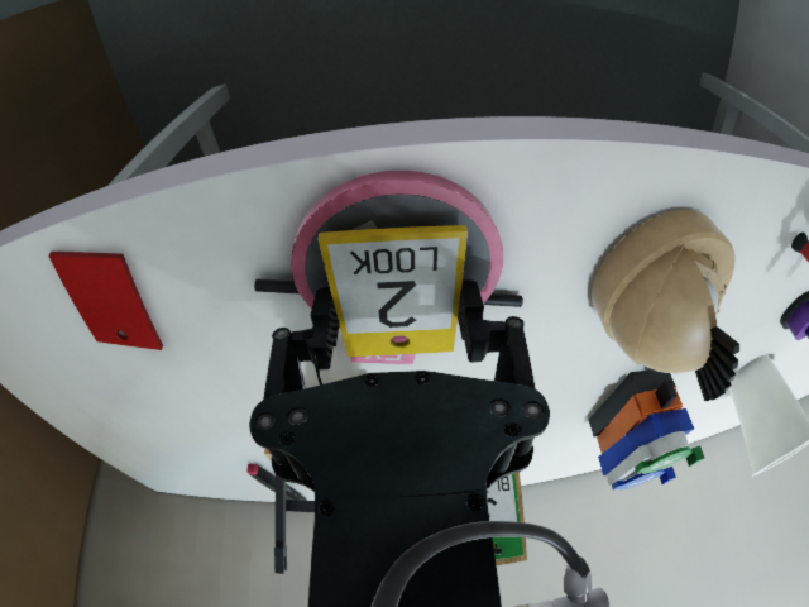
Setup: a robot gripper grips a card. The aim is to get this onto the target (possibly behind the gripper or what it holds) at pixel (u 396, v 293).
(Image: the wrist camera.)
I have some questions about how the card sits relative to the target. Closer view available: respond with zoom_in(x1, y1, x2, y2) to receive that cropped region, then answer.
zoom_in(160, 80, 600, 520)
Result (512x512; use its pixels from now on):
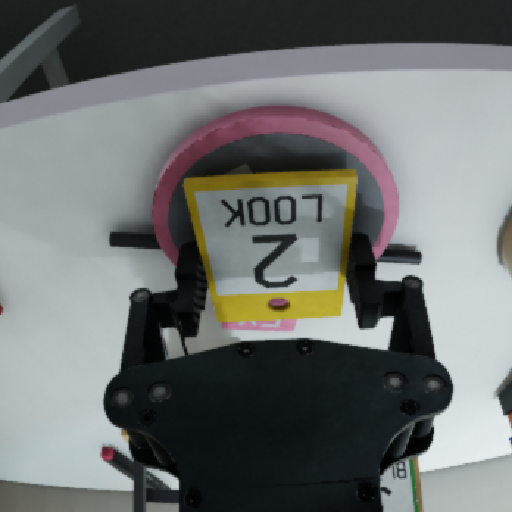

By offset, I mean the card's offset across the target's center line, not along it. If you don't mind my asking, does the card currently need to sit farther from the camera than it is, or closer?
farther

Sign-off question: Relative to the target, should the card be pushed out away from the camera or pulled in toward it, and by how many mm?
Out away from the camera, 6.1 mm

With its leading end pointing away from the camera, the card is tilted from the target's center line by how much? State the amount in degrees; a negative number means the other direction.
-1

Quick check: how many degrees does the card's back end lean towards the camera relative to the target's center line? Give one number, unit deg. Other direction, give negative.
-1

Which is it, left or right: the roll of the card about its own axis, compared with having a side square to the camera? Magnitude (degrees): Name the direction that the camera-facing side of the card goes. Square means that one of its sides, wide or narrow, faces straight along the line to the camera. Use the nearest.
left, 1°

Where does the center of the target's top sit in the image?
[275, 249]

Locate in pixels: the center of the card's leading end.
[275, 254]

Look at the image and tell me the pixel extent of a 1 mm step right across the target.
2.5

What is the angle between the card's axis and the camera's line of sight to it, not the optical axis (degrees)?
48°

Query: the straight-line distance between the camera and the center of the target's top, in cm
17.7 cm

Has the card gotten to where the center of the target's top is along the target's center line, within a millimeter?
no

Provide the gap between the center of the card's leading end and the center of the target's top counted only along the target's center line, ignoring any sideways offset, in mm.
8.4 mm

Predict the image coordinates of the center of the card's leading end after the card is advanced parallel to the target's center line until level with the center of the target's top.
[274, 238]
